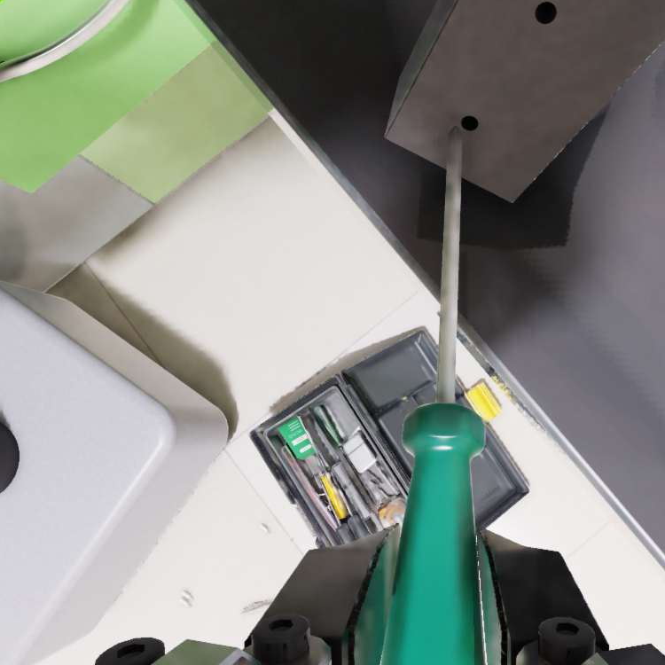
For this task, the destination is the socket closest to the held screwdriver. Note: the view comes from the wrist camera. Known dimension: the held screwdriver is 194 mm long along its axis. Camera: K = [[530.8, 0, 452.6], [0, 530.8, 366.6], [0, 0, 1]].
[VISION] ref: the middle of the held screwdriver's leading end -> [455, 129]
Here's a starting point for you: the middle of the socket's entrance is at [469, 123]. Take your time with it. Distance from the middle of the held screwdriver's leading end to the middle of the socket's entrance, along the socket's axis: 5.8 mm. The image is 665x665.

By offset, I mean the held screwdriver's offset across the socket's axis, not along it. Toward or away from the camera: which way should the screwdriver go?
Away from the camera
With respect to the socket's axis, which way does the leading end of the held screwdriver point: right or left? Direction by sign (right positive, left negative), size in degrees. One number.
-5
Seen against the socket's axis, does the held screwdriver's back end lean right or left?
right
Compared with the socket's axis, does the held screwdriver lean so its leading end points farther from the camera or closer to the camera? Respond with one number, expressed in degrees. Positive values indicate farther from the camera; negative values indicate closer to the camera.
0
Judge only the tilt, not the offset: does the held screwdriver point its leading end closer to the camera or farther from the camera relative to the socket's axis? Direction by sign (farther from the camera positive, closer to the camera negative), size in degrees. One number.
0
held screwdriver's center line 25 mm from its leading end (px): [453, 187]
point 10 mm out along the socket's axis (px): [466, 144]
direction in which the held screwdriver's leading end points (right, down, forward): [0.03, -0.90, 0.44]
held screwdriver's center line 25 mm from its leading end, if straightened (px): [446, 186]
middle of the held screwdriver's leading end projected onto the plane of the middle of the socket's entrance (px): [457, 117]
